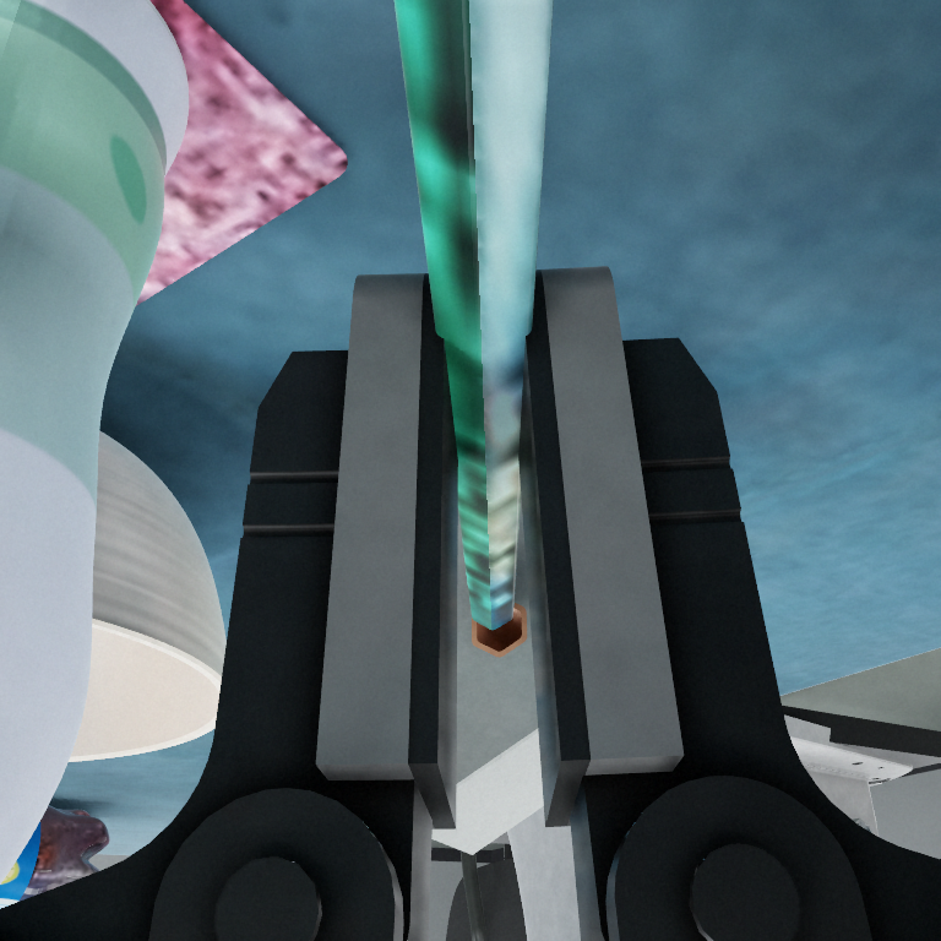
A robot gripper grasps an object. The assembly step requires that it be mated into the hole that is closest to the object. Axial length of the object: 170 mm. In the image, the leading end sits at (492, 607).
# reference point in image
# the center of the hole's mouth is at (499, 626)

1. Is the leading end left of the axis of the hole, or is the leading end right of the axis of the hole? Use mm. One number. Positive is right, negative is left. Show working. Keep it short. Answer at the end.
Leading end at (492, 607), hole at (499, 626)
Gap along the axis ≈ 3.4 mm
Pushed straight in, it lands at (497, 614)
Its miss has a component of 1.2 px left
Scale that way ≈ 5.86 px/mm
Offset = 1.2 / 5.86 = 0.2 mm
=> -0.2
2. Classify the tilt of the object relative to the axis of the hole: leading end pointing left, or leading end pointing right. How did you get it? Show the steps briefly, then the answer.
Leading end at (492, 607)
50 mm back along its center line: (489, 507)
If it were straight, that would be at (381, 464)
The difference has a component of 104.8 px right
At about 8.33 px/mm, that's 104.8 / 8.33 = 12.6 mm
Its tail end leans asin(12.6 / 50) = 15° that way, so its leading end points left
=> left
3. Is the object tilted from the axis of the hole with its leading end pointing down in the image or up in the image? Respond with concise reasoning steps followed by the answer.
Leading end at (492, 607)
50 mm back along its center line: (489, 507)
If it were straight, that would be at (381, 464)
The difference has a component of 48.9 px down in the image
At about 7.68 px/mm, that's 48.9 / 7.68 = 6.4 mm
Its tail end leans asin(6.4 / 50) = 7° that way, so its leading end points up in the image
=> up
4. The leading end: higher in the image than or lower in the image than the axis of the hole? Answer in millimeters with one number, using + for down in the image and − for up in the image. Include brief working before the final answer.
Leading end at (492, 607), hole at (499, 626)
Gap along the axis ≈ 3.4 mm
Pushed straight in, it lands at (497, 614)
Its miss has a component of 11.6 px up in the image
Scale that way ≈ 5.76 px/mm
Offset = 11.6 / 5.76 = 2.0 mm
=> -2.0
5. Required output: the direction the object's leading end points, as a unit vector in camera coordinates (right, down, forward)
[0.03, 0.37, 0.93]
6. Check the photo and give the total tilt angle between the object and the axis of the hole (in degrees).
16
